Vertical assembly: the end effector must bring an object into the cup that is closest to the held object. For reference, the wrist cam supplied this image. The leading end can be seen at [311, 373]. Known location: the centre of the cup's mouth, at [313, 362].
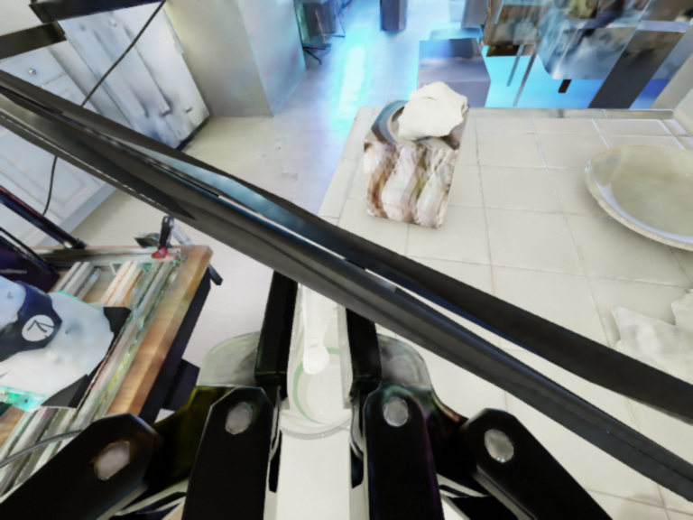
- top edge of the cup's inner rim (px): [317, 306]
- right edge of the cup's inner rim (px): [374, 360]
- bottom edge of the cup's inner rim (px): [308, 434]
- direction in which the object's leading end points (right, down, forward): [-0.13, 0.56, 0.82]
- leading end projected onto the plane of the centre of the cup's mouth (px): [311, 373]
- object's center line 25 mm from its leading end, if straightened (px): [303, 363]
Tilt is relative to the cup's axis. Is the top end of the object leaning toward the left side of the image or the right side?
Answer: Right side
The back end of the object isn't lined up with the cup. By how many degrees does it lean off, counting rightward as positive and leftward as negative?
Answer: +12.5°
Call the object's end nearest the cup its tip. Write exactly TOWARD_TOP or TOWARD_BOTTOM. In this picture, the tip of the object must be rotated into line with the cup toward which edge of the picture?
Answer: TOWARD_BOTTOM
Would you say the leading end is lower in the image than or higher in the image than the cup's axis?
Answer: lower
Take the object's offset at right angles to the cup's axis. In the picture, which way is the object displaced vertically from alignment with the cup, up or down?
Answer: Down
